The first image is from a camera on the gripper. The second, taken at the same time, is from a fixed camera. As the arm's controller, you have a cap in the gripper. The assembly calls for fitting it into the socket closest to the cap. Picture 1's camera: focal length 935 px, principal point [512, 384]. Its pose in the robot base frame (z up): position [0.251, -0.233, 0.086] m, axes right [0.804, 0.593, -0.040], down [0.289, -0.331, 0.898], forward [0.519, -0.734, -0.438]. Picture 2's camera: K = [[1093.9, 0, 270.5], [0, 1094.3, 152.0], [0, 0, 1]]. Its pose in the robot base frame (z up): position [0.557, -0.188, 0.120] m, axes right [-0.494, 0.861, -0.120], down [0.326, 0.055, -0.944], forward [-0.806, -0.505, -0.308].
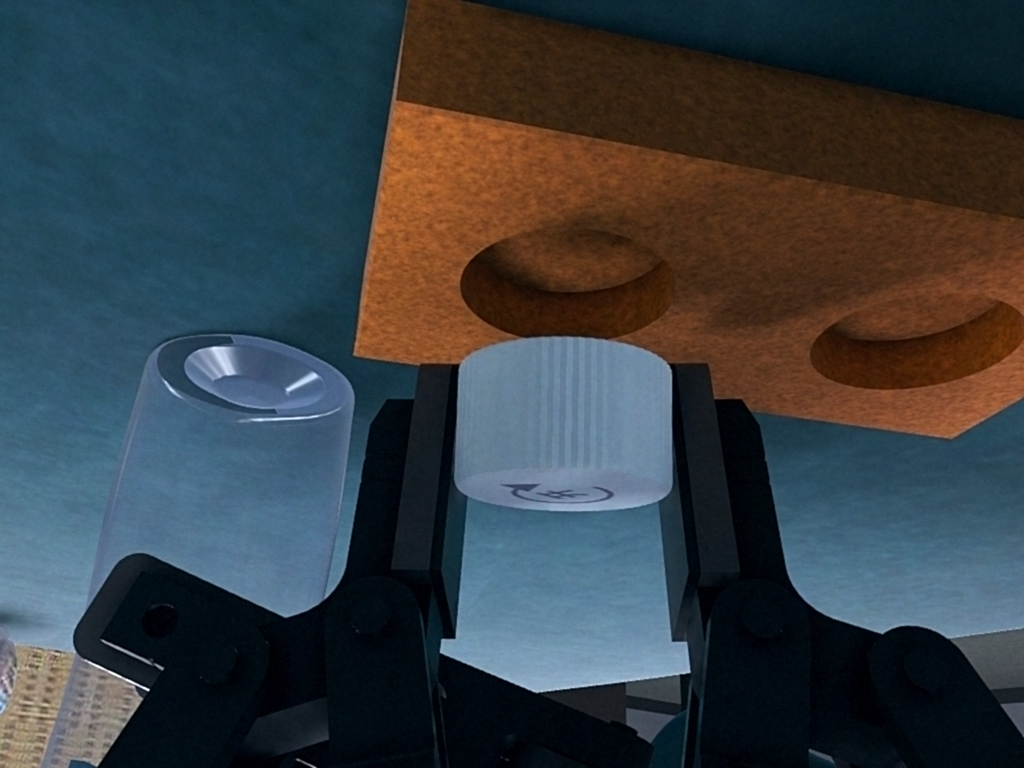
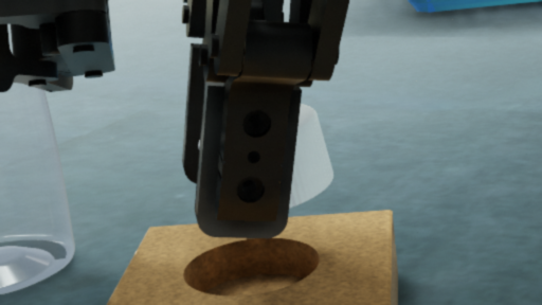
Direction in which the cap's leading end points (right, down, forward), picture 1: [0.04, -0.95, 0.30]

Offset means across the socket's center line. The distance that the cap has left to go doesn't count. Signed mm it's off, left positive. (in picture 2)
-8.7 mm

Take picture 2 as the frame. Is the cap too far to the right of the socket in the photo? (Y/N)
Y
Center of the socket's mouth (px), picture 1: [567, 291]
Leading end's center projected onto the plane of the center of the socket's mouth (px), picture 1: [566, 262]
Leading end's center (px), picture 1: [564, 372]
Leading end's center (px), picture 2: [274, 190]
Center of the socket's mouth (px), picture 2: [251, 265]

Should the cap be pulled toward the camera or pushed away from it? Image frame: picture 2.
pulled

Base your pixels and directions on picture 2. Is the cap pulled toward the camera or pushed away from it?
pushed

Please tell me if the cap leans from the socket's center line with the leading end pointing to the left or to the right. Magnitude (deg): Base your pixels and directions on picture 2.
Right, 8°

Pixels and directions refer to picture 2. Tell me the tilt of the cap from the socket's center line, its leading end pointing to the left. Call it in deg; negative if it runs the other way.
-8
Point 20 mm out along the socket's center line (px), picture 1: [566, 399]
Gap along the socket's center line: 19.7 mm
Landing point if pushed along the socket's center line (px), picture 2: [283, 259]
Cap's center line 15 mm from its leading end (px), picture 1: [562, 470]
